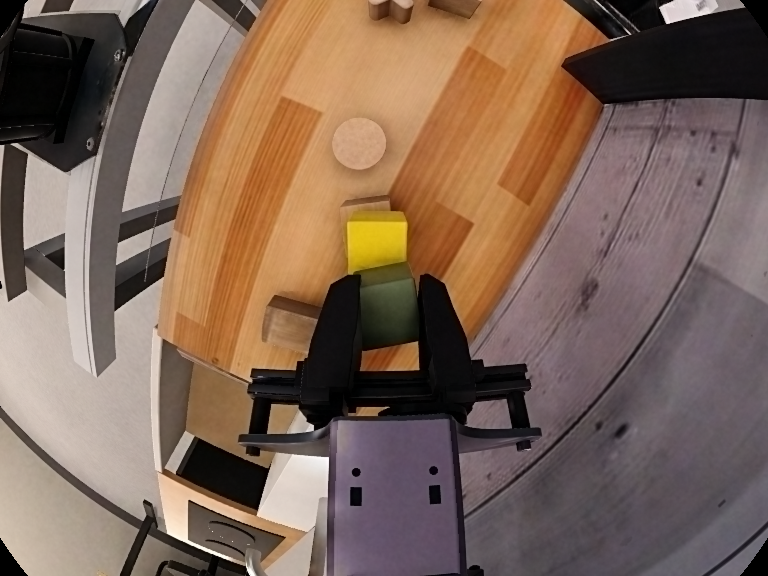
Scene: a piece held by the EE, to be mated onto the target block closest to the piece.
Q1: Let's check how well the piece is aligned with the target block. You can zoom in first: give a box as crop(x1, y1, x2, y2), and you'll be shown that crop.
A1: crop(290, 180, 540, 430)
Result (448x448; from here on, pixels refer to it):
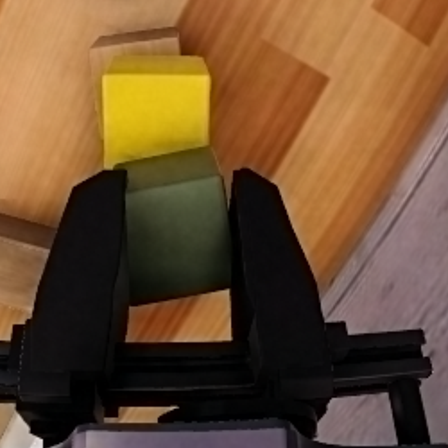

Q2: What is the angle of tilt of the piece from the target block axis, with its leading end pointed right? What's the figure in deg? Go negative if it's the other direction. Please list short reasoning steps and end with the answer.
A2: Leading end at (171, 203)
20 mm back along its center line: (173, 233)
If it were straight, that would be at (173, 238)
The difference has a component of 0.1 px right
At about 4.28 px/mm, that's 0.1 / 4.28 = 0.0 mm
Its tail end leans asin(0.0 / 20) = 0° that way
Answer: 0

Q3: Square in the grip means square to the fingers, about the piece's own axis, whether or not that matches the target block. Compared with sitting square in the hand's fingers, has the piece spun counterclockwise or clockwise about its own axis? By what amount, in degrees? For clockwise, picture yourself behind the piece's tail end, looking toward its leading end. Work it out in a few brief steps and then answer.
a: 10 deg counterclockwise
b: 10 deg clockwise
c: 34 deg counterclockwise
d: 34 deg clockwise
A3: Across its leading end, its midline runs from (123, 212) to (221, 194)
Square in the fingers, that would run from (121, 204) to (221, 202)
So it's rolled about 10° counterclockwise
Answer: a

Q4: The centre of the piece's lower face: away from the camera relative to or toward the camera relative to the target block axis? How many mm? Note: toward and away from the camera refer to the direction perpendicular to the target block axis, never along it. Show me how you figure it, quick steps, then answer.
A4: Leading end at (171, 203), target block at (156, 127)
Gap along the axis ≈ 3.6 mm
Pushed straight on, it lands at (171, 198)
Its miss has a component of 71.2 px away from the camera
Scale that way ≈ 3.54 px/mm
Offset = 71.2 / 3.54 = 20.1 mm
Answer: 20.1 mm away

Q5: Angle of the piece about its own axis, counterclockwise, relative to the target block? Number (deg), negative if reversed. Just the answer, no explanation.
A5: 11

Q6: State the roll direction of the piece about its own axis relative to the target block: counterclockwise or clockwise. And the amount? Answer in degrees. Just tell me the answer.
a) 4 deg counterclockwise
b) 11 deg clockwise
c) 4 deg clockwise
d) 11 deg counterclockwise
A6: d

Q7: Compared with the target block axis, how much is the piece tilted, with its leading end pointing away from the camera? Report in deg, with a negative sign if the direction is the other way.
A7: 4

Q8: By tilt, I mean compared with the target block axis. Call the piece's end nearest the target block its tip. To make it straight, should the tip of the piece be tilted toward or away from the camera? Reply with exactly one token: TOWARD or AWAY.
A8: TOWARD
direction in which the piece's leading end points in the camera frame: [-0.01, -0.33, 0.94]
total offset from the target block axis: 20.5 mm
